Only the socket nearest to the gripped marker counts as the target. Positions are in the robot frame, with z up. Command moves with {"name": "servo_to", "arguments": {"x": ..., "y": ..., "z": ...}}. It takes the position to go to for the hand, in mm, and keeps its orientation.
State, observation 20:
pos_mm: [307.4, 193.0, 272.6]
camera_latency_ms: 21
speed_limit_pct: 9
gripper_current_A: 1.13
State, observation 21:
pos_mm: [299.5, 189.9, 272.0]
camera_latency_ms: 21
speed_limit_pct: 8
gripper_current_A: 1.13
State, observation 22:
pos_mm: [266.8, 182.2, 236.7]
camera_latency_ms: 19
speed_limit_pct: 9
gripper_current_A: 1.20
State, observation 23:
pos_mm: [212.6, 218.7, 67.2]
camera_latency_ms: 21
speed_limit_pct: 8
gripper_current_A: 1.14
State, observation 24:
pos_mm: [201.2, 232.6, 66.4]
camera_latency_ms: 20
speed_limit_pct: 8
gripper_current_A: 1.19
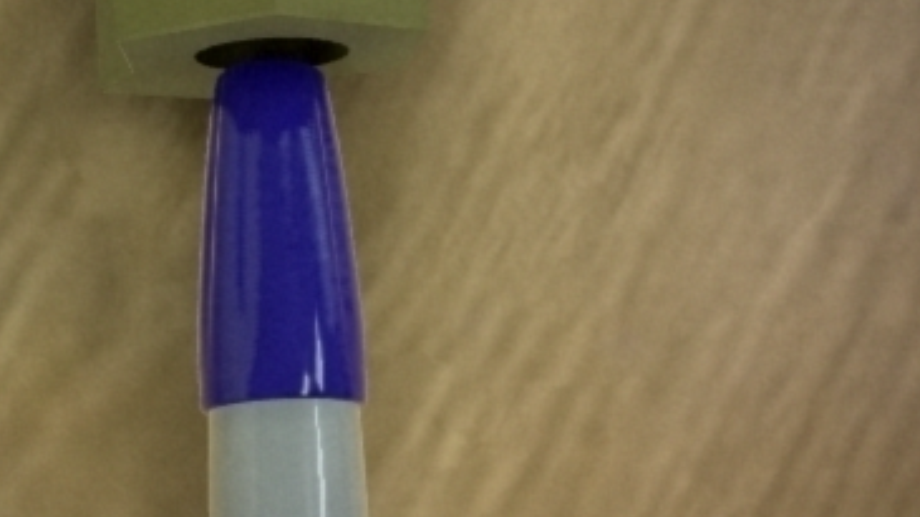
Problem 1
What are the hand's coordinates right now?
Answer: [201.2, 232.6, 66.4]
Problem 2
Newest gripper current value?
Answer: 1.19 A
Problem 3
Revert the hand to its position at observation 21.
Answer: {"name": "servo_to", "arguments": {"x": 299.5, "y": 189.9, "z": 272.0}}
